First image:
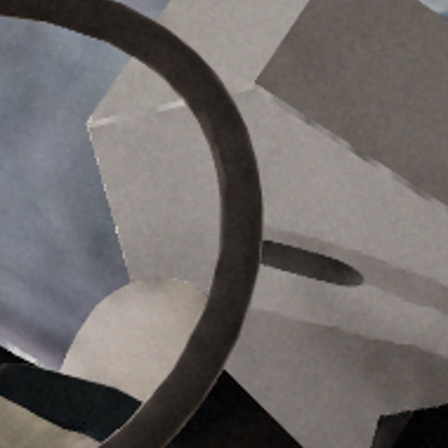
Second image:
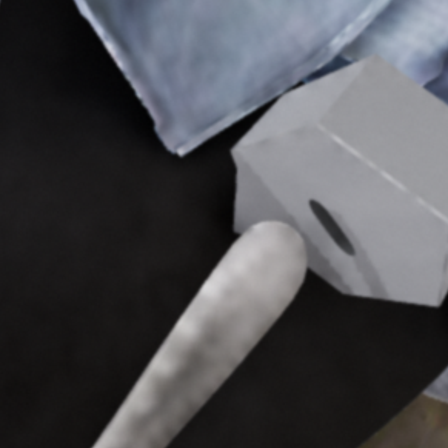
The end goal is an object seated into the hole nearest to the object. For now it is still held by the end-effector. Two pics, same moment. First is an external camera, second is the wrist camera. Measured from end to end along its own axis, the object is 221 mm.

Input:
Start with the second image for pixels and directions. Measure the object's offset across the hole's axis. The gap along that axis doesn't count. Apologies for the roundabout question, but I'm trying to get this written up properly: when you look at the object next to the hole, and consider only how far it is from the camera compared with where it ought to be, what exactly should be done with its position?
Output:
Move it farther from the camera
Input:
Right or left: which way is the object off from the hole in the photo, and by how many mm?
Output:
Left, 7 mm
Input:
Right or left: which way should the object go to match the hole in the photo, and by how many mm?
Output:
Right, 7 mm
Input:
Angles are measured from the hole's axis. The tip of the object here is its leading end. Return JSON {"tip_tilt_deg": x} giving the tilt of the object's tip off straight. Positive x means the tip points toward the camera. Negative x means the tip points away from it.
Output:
{"tip_tilt_deg": 7}
